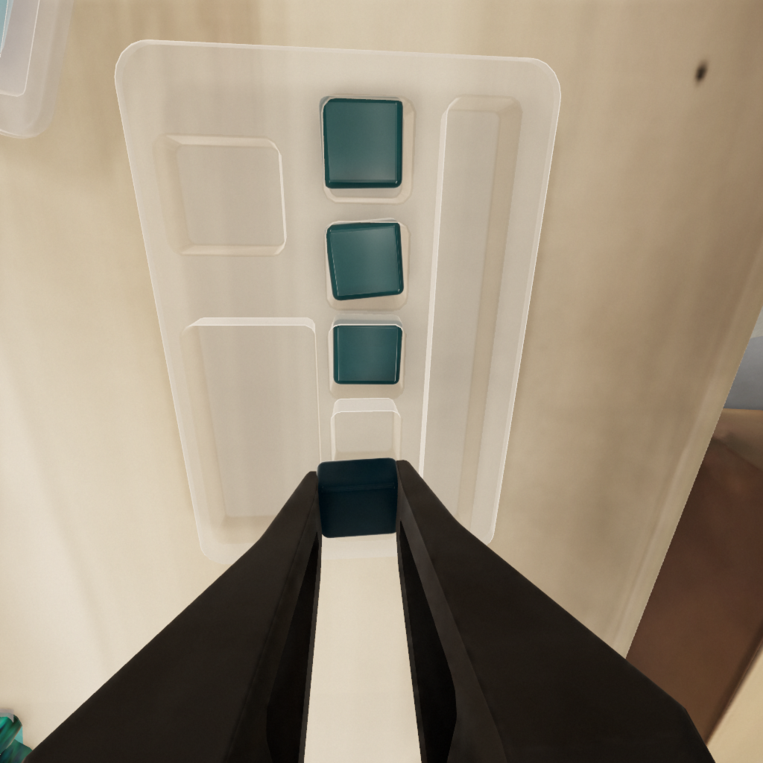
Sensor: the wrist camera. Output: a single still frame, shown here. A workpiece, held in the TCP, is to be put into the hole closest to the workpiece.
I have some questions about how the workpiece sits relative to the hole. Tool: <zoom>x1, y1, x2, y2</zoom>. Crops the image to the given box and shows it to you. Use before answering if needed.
<zoom>270, 360, 450, 540</zoom>
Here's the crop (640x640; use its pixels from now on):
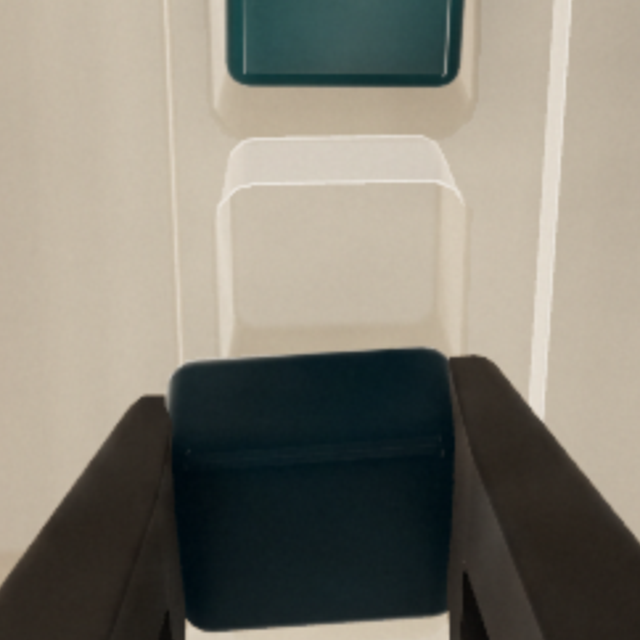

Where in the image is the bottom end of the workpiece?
x=314, y=438

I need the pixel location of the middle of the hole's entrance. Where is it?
x=342, y=300

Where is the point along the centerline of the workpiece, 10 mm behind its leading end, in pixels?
x=319, y=547

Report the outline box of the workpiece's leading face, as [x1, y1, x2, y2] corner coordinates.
[166, 333, 450, 535]

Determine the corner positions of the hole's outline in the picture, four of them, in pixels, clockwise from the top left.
x=214, y=187, x=471, y=183, x=460, y=404, x=219, y=411

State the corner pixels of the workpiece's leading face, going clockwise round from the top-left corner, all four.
x=166, y=349, x=450, y=333, x=446, y=519, x=189, y=535

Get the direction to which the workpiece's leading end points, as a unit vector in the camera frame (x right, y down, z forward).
[-0.08, -0.57, 0.82]

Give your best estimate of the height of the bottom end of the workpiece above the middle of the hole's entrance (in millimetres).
23.8 mm

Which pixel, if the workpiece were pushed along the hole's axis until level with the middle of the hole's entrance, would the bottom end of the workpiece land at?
x=305, y=276

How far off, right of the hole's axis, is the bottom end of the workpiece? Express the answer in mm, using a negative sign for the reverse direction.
-3.1

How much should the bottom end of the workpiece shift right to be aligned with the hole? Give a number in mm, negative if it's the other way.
3.1

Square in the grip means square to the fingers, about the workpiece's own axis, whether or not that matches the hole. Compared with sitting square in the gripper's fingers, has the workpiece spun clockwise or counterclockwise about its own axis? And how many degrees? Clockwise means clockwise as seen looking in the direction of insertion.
Counterclockwise, 1°

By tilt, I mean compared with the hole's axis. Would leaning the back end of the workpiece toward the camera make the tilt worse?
No

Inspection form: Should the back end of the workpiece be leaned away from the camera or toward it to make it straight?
The back end should be leaned 11° toward the camera.

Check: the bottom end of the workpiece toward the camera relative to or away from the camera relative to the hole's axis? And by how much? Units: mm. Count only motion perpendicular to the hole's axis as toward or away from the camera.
Toward, 2.8 mm

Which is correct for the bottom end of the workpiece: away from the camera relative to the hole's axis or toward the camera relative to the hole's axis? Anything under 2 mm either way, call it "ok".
Toward

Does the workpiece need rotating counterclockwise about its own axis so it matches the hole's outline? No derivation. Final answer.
No

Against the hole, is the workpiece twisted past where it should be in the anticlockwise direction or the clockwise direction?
anticlockwise
